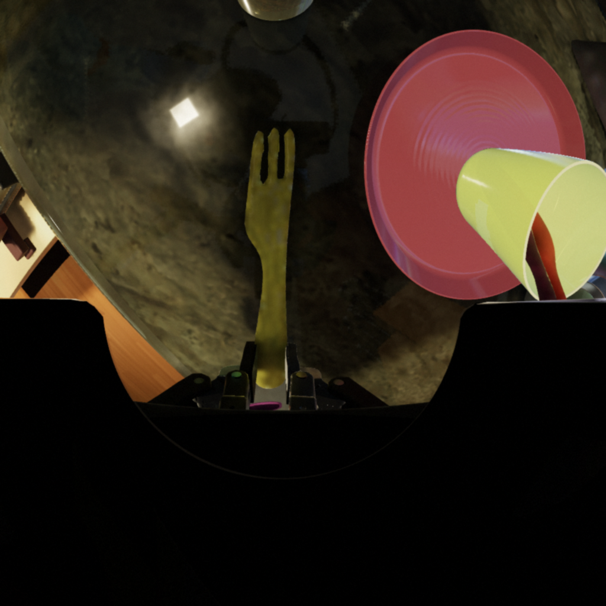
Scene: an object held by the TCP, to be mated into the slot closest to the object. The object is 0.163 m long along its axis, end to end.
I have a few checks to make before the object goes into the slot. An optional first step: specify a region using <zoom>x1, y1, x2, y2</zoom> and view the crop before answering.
<zoom>180, 270, 360, 450</zoom>
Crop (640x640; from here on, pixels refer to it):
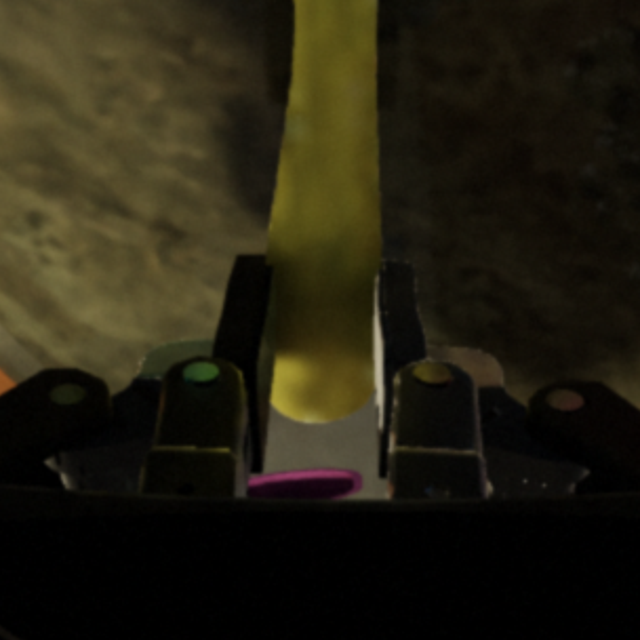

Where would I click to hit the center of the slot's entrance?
(291, 488)

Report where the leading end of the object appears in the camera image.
(320, 420)

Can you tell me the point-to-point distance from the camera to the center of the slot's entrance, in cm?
24.0 cm

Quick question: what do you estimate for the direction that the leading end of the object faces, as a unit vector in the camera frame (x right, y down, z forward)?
[-0.05, 0.87, 0.49]

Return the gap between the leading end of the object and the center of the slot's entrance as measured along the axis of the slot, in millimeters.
29 mm

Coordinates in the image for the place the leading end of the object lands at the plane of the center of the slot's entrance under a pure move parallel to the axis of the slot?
(337, 503)

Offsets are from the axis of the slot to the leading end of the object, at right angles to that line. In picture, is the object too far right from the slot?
Yes

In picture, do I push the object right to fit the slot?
No

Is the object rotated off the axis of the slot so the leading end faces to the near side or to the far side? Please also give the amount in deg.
near side, 4°

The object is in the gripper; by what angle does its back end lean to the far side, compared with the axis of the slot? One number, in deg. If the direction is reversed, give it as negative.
4

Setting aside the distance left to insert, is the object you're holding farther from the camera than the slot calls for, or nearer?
Nearer

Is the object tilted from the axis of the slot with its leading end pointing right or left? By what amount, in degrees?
left, 7°

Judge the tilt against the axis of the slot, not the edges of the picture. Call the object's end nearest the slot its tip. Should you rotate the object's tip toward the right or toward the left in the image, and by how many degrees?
Toward the right, 7°
